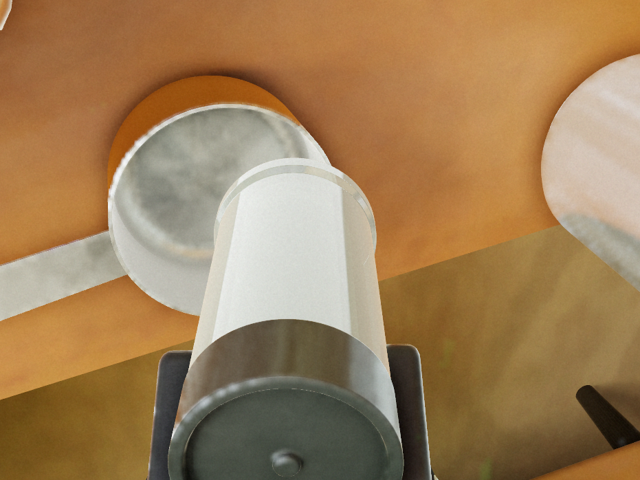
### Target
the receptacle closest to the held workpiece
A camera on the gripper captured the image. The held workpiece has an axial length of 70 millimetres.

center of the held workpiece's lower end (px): (295, 232)
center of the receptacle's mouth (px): (228, 218)
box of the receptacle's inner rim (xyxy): [112, 108, 336, 314]
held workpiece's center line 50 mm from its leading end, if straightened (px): (368, 368)
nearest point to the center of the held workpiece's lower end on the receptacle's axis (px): (247, 268)
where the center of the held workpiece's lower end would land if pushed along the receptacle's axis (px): (270, 185)
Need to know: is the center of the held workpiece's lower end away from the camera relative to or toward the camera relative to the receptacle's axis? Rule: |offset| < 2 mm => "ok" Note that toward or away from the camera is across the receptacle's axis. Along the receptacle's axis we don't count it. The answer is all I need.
toward
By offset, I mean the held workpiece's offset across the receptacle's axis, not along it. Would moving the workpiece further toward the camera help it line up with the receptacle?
No
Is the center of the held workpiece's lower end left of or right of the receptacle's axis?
right
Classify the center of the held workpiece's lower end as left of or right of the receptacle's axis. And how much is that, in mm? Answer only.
right, 12 mm
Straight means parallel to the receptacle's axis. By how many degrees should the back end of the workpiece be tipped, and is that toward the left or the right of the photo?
14°, toward the right.
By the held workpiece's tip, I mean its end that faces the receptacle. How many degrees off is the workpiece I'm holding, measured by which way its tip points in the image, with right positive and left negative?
14°
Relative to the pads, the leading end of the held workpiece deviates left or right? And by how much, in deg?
right, 1°
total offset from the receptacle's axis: 13 mm
